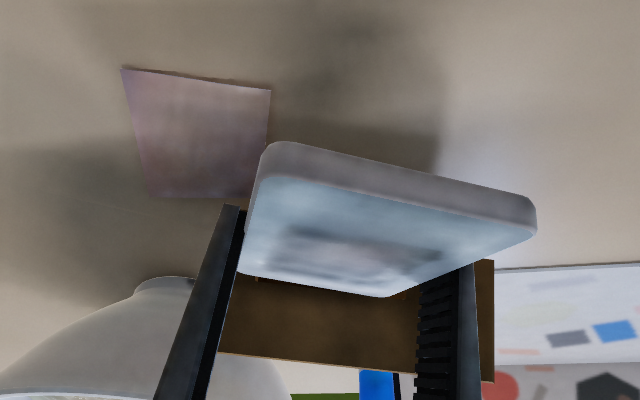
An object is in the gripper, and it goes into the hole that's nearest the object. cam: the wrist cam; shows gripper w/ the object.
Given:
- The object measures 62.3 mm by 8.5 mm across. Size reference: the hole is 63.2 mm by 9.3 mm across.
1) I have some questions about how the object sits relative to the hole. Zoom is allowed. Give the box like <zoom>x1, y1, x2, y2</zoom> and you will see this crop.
<zoom>160, 90, 470, 400</zoom>
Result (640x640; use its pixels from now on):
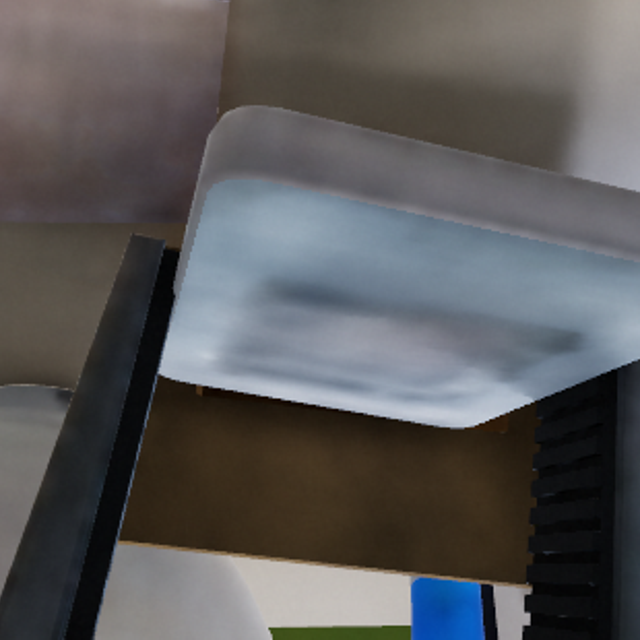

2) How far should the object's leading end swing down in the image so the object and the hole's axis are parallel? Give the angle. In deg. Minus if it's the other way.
-7

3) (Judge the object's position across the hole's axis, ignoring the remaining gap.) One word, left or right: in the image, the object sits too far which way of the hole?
left

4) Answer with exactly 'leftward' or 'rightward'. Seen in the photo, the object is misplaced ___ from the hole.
leftward

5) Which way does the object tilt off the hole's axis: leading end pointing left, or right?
Left

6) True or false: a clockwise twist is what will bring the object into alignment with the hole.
False

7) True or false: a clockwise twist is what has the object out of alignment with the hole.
True

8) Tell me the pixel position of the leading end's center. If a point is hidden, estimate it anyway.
x=315, y=384

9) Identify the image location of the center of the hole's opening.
x=356, y=390

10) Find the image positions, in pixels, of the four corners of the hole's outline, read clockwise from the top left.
x=202, y=347, x=510, y=386, x=507, y=433, x=194, y=394

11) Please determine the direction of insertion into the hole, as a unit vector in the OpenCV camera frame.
[-0.11, 0.26, 0.96]

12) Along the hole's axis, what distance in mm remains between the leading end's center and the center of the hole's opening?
Unclear from nearly end-on: about 0 to 19 mm. A look from the side would help.

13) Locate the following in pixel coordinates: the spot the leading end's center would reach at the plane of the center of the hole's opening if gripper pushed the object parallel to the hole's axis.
x=313, y=386

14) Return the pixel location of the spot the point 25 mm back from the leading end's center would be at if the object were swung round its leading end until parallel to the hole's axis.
x=330, y=372
